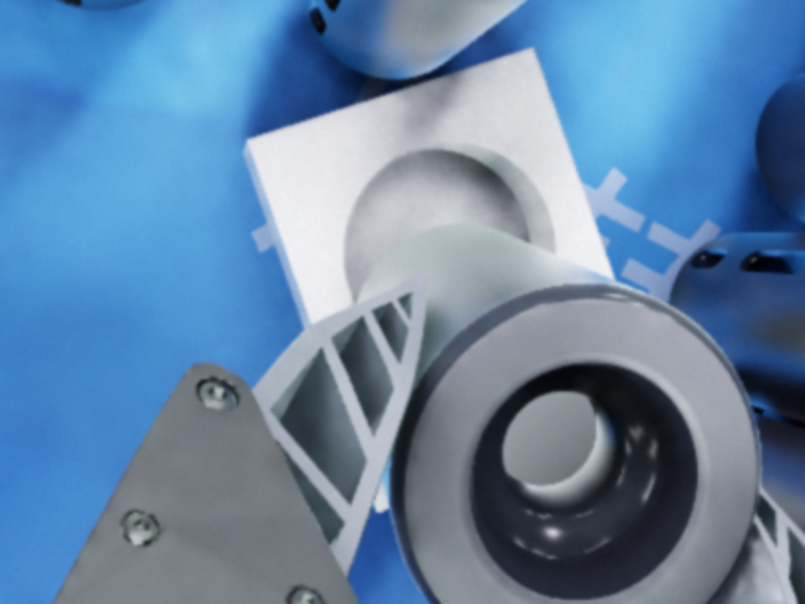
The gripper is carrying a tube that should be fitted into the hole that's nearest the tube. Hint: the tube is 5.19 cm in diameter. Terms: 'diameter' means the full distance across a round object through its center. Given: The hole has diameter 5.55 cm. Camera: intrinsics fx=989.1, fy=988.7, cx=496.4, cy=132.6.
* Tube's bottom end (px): (459, 329)
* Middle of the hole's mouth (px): (452, 250)
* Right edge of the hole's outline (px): (556, 250)
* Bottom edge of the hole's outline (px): (452, 362)
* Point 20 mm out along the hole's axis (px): (472, 251)
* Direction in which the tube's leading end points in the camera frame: [-0.19, 0.01, 0.98]
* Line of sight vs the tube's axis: 13.6 deg
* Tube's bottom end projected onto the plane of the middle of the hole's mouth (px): (451, 326)
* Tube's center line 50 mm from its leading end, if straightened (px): (519, 352)
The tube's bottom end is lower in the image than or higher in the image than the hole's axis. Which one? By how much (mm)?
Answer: Lower, 19.0 mm
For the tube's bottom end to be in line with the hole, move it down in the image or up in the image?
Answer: Up
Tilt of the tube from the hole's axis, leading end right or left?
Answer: Right
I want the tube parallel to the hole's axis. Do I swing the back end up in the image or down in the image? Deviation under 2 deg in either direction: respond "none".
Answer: Up
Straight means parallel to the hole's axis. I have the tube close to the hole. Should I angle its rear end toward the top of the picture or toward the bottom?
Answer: Top
